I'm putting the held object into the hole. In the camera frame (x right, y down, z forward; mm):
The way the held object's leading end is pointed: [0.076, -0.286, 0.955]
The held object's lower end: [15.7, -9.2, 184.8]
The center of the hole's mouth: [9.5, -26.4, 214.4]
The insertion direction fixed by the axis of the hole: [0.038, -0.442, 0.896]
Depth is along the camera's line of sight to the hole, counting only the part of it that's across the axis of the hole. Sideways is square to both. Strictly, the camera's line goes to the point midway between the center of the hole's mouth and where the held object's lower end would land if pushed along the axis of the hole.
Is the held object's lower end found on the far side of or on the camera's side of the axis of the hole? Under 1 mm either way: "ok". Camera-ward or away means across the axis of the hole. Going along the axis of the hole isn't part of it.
far side

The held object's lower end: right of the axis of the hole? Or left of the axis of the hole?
right

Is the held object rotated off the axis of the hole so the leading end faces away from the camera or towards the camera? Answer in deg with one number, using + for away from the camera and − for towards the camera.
10

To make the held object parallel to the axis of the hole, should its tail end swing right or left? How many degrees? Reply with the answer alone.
1 degree right
